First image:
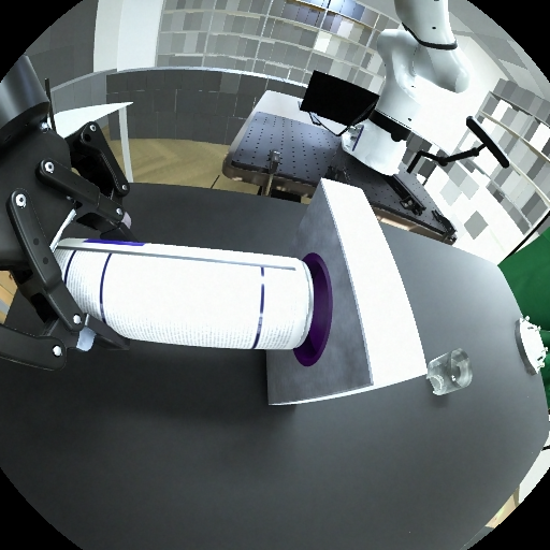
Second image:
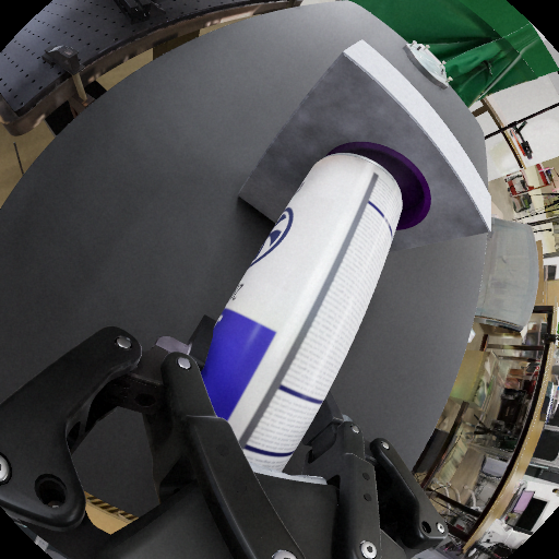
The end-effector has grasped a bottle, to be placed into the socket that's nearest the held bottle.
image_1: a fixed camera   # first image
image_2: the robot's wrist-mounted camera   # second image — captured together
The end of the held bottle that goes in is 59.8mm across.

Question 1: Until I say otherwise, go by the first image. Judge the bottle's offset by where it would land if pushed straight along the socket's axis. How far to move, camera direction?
9.8 mm toward the camera.
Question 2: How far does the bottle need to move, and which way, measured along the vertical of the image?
3.2 mm toward the bottom
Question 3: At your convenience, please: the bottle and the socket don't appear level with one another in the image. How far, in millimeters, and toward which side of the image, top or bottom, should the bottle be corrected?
Toward the bottom, 3.2 mm
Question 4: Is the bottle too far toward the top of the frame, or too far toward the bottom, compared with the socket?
Too far toward the top
